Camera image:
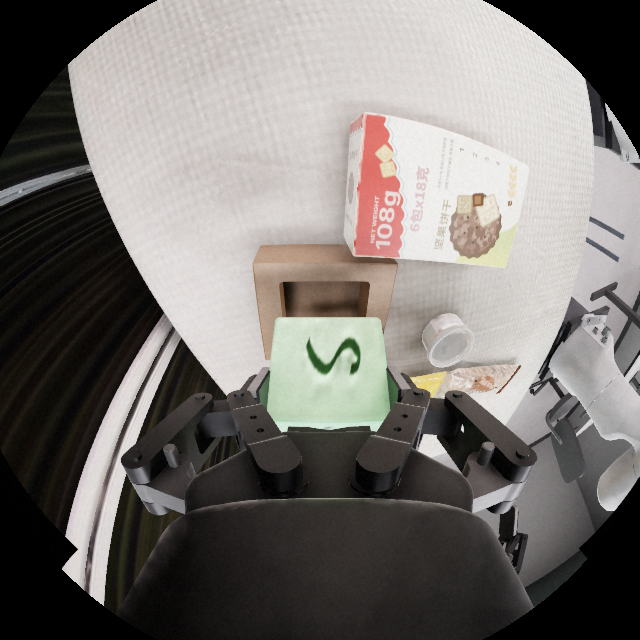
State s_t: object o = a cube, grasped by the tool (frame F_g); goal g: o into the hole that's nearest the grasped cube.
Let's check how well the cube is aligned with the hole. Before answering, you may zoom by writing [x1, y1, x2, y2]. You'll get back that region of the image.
[230, 240, 460, 470]
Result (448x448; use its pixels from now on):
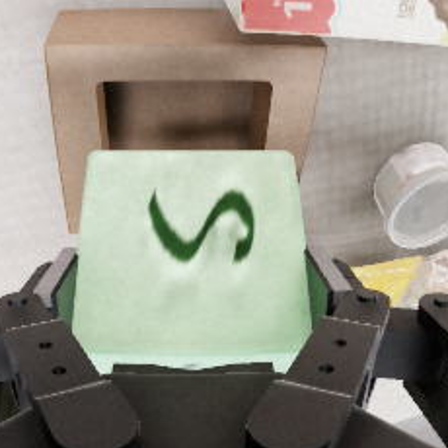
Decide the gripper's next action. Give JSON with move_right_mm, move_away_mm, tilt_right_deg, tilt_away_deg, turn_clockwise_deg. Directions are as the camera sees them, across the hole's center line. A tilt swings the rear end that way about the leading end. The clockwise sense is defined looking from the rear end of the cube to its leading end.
{"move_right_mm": -0.3, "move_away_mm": -3.2, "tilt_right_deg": 6, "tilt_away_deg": -19, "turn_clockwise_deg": 3}
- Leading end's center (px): (192, 197)
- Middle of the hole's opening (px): (184, 151)
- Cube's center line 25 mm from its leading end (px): (192, 255)
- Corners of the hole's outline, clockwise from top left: (95, 81), (277, 80), (255, 208), (105, 212)
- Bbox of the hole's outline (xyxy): [95, 80, 277, 212]
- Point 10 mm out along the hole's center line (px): (186, 165)
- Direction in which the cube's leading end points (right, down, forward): [0.01, -0.83, 0.56]
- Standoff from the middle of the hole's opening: 26.7 mm
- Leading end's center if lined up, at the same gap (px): (190, 191)
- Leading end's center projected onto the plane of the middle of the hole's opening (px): (186, 157)
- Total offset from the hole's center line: 3.2 mm
